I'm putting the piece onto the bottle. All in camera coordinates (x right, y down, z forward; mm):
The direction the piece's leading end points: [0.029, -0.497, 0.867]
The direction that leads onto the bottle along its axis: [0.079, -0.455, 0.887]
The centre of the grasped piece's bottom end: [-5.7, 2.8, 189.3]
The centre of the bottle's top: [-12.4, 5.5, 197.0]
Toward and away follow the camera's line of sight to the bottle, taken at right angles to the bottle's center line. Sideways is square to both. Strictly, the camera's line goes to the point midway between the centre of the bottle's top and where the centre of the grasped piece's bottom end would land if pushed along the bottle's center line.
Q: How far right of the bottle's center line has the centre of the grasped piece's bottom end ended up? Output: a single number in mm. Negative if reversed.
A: 5.6
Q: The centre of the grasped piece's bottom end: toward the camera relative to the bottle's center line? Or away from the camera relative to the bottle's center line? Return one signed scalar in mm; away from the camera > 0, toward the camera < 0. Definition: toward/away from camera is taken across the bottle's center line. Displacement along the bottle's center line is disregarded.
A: -7.4
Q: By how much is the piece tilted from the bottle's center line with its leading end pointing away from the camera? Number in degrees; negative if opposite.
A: -2
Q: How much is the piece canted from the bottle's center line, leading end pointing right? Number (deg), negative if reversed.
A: -3
